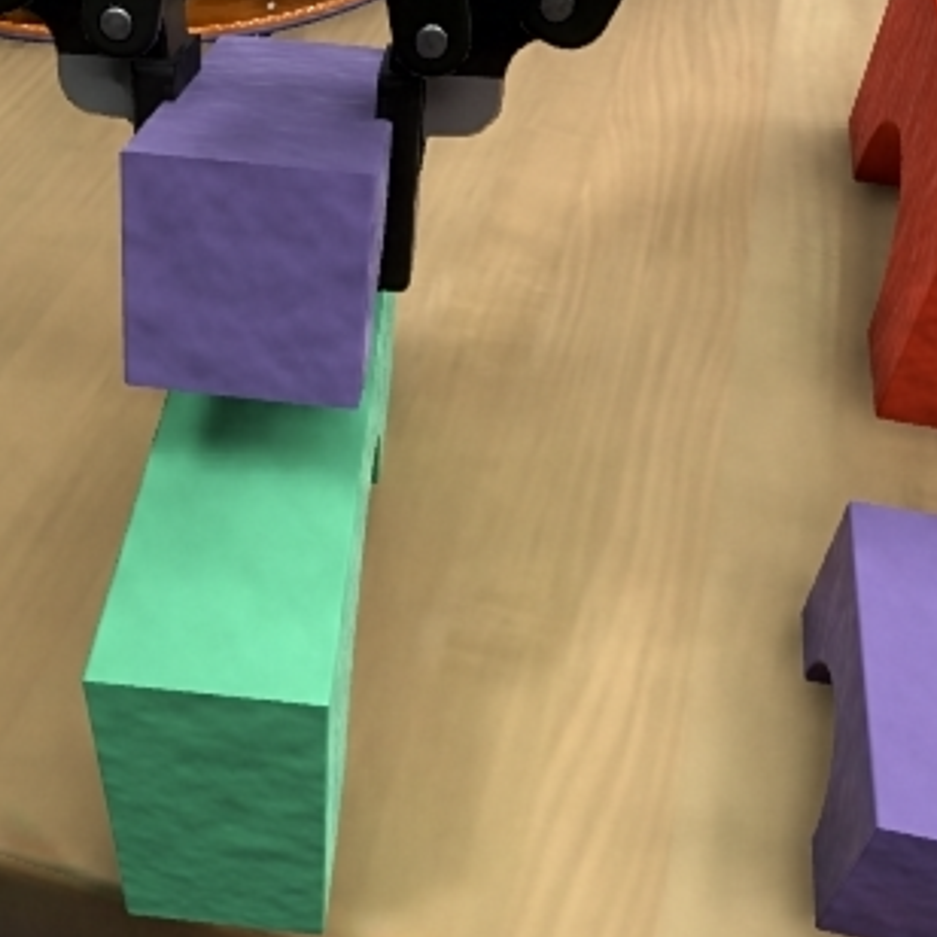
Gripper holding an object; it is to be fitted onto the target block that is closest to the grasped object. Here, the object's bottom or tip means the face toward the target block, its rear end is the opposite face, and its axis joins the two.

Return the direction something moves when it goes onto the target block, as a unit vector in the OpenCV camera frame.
[-0.03, 0.73, 0.69]
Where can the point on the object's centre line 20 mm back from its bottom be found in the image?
[282, 193]
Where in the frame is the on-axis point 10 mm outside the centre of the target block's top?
[277, 312]
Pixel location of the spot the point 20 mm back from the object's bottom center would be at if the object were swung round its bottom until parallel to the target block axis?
[276, 208]
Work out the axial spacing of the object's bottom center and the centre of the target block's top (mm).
12.6
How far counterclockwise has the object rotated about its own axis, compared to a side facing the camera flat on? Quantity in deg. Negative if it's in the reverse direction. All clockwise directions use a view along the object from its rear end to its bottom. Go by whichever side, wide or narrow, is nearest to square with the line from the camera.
-8
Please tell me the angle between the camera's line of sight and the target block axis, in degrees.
48
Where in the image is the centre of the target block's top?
[277, 353]
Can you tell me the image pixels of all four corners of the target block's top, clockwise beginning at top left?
[243, 130], [407, 143], [332, 708], [76, 681]
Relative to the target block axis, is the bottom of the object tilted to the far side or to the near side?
near side
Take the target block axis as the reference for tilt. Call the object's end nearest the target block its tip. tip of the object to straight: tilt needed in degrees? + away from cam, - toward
+15°
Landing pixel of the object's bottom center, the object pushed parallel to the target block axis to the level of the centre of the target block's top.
[278, 353]
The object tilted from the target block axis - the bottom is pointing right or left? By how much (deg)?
3° left
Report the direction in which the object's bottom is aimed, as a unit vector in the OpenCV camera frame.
[-0.06, 0.88, 0.47]
